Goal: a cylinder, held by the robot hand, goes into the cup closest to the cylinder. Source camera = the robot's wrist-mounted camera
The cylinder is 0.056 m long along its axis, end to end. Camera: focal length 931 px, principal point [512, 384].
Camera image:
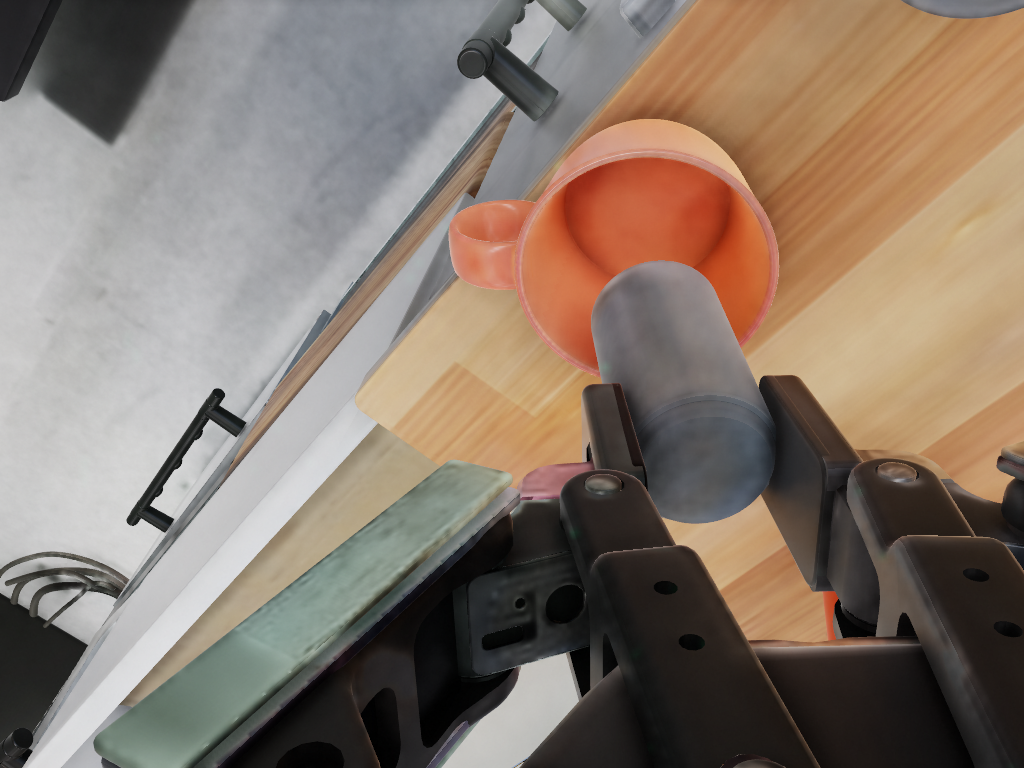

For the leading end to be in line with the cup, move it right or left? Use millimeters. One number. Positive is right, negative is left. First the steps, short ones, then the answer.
Leading end at [654, 317], cup at [643, 276]
Gap along the axis ≈ 7.4 mm
Pushed straight in, it lands at [655, 301]
Its miss has a component of 12.1 px right
Scale that way ≈ 4.52 px/mm
Offset = 12.1 / 4.52 = 2.7 mm
=> -2.7
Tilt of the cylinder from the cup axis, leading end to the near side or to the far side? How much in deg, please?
1° to the far side
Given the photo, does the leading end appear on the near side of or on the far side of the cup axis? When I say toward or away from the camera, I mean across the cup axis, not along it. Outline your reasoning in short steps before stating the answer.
Leading end at [654, 317], cup at [643, 276]
Gap along the axis ≈ 7.4 mm
Pushed straight in, it lands at [655, 301]
Its miss has a component of 25.0 px to the far side
Scale that way ≈ 3.98 px/mm
Offset = 25.0 / 3.98 = 6.3 mm
=> far side
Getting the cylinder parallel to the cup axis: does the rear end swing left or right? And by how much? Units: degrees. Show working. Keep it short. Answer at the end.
Leading end at [654, 317]
50 mm back along its center line: [698, 454]
If it were straight, that would be at [652, 459]
The difference has a component of 46.1 px right
At about 5.83 px/mm, that's 46.1 / 5.83 = 7.9 mm
Its rear end leans asin(7.9 / 50) = 9° that way, so its leading end points left
=> 9° left
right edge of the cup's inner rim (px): [770, 278]
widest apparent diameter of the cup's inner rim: 247 px
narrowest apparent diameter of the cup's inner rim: 219 px
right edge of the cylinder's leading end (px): [719, 314]
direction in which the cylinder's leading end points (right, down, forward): [-0.02, -0.53, 0.84]
